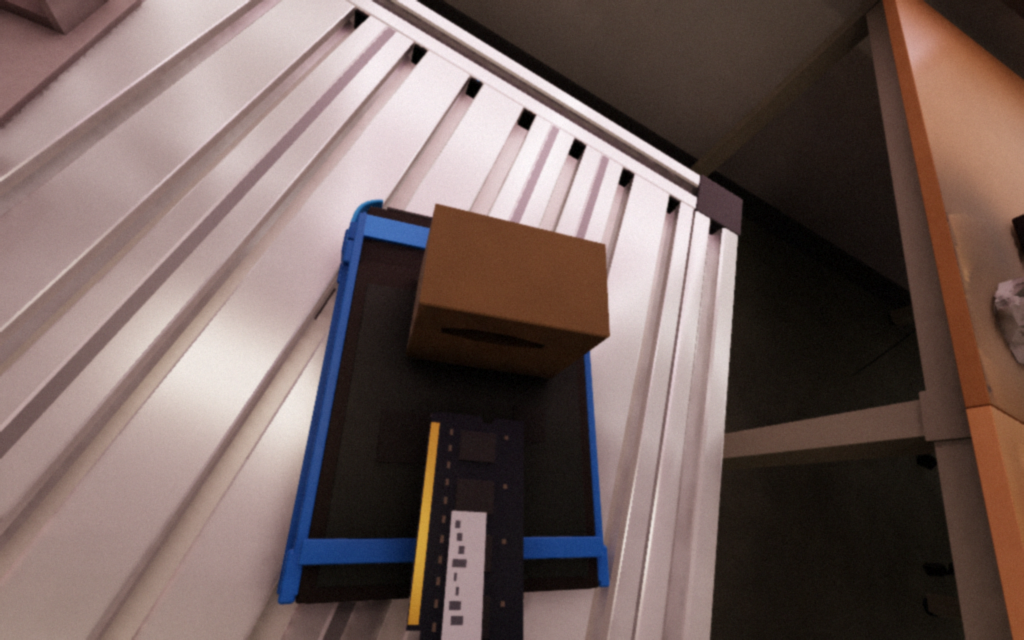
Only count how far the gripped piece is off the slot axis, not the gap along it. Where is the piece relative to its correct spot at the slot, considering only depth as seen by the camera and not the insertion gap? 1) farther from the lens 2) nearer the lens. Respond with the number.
1

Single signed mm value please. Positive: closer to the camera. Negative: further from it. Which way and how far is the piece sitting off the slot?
-5.7

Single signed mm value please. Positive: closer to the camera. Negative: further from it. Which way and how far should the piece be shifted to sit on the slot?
5.7

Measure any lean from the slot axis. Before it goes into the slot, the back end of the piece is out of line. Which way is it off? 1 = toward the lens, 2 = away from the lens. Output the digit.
1

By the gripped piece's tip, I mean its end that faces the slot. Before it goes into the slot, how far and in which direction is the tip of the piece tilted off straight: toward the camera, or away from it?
6.2° away from the camera

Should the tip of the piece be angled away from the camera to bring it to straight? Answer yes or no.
no

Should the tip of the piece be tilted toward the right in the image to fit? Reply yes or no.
yes

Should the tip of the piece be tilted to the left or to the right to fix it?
The tip should be tilted to the right.

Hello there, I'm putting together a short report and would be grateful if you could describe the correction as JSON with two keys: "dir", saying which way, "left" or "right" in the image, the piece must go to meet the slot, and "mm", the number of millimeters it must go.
{"dir": "right", "mm": 3.0}

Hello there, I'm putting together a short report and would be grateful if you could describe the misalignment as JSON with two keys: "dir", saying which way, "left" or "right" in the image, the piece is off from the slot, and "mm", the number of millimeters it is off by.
{"dir": "left", "mm": 3.0}

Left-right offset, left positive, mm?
3.0 mm
